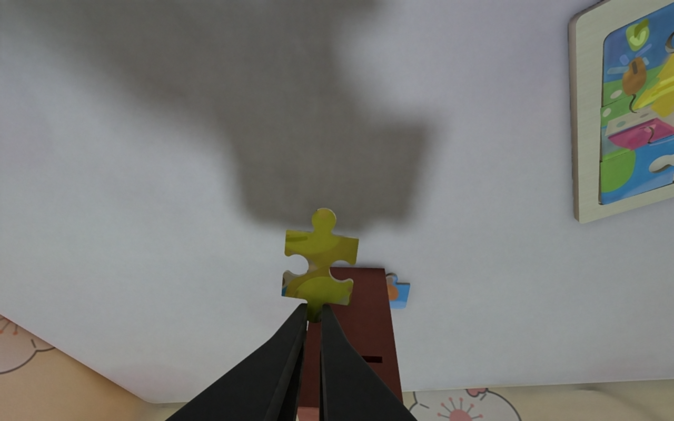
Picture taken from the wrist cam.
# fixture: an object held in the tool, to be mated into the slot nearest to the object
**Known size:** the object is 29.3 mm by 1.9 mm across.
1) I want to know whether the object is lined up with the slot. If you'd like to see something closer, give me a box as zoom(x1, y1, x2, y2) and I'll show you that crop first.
zoom(190, 150, 420, 380)
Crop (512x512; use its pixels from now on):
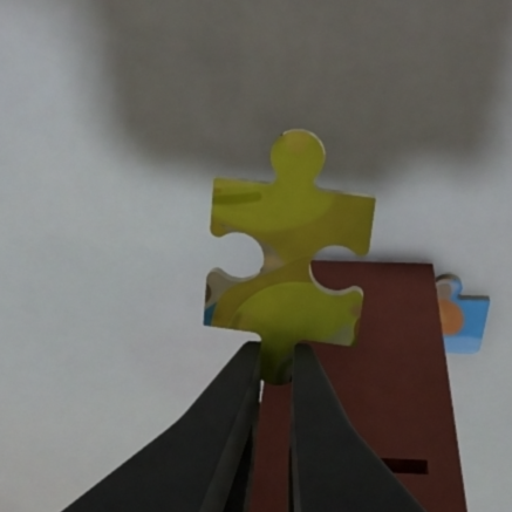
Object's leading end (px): [275, 382]
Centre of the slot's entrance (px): [362, 464]
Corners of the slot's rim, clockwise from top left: [297, 454], [427, 459], [428, 474], [296, 468]
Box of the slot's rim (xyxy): [296, 454, 428, 474]
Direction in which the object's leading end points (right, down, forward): [-0.11, 0.98, 0.19]
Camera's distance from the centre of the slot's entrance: 15.4 cm
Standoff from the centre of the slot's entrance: 37.6 mm
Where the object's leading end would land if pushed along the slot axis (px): [286, 475]
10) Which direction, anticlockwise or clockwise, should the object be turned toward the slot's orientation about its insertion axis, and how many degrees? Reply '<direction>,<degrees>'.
anticlockwise,3
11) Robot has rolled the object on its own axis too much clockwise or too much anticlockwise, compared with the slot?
clockwise
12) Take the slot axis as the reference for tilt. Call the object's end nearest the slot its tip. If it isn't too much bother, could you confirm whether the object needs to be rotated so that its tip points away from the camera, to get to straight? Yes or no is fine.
Yes
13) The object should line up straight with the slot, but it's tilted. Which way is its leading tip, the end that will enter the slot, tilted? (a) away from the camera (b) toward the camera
b
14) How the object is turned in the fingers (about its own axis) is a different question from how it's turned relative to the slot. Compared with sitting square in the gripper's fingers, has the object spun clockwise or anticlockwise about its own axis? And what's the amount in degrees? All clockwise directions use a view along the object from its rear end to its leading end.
Clockwise, 5°
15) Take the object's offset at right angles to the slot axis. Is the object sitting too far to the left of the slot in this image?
Yes
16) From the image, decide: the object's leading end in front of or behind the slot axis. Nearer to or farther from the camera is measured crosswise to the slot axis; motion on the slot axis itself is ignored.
In front
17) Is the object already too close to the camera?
Yes
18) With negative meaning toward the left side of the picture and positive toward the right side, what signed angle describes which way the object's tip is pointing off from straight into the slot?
-8°
